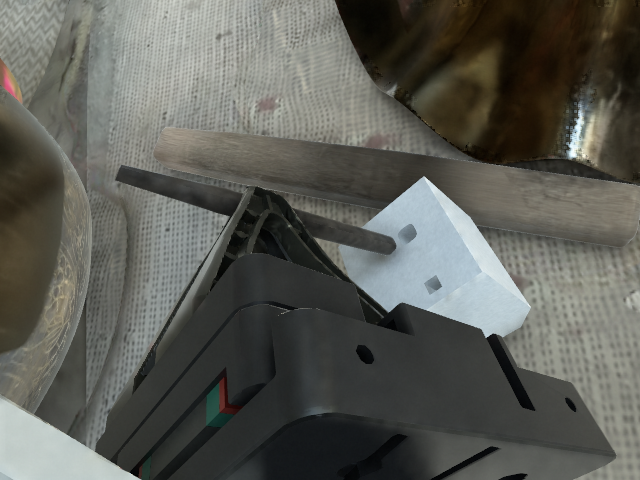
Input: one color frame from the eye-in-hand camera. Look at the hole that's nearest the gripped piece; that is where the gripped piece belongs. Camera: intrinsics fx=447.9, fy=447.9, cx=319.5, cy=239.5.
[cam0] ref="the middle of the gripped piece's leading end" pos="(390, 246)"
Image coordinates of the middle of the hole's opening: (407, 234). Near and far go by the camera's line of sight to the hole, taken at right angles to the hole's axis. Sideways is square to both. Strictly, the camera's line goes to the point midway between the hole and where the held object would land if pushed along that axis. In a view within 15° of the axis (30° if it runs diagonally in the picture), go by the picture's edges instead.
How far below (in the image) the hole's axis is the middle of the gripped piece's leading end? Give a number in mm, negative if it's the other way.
8.3
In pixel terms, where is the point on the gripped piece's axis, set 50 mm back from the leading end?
(297, 221)
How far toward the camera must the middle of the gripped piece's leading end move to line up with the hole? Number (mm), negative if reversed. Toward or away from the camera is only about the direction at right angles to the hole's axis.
0.7
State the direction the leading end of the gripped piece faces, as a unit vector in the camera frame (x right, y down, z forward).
[0.76, 0.19, 0.62]
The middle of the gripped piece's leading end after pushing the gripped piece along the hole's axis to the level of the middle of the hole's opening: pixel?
(395, 249)
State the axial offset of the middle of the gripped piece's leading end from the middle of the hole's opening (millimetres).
3.3 mm
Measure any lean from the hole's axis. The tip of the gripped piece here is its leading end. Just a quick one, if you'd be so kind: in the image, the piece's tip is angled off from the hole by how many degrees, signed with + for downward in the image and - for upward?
-12°
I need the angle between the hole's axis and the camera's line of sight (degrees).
42°
